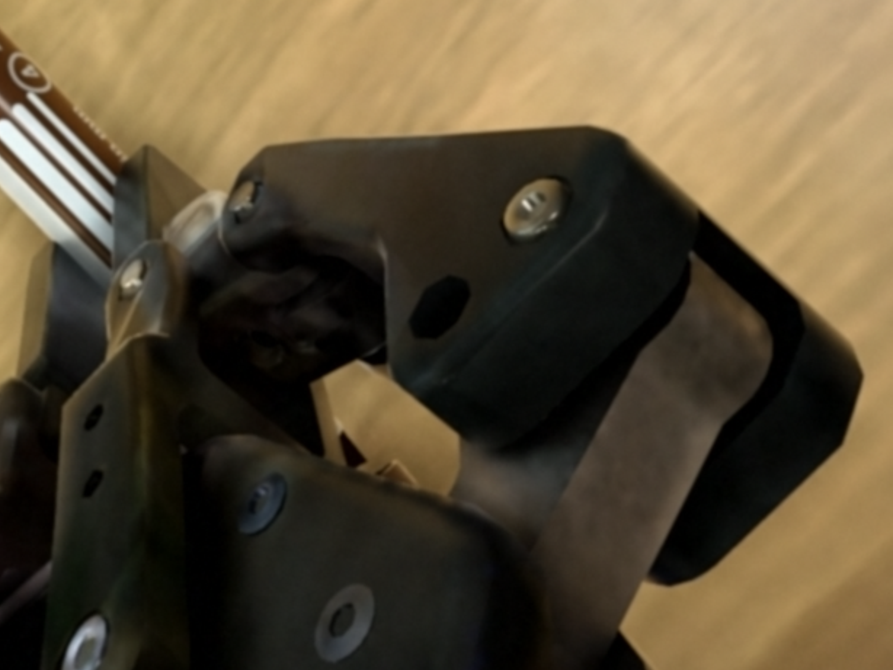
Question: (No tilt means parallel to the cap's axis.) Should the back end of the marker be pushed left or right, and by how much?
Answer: Right, 9°
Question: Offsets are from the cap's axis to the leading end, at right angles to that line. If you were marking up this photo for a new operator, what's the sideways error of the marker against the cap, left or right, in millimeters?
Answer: Right, 2.1 mm
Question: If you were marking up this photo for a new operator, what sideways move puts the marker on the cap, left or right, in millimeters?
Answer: Left, 2.1 mm
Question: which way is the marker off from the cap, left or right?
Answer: right
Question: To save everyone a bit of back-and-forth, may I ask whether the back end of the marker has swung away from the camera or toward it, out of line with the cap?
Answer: Toward
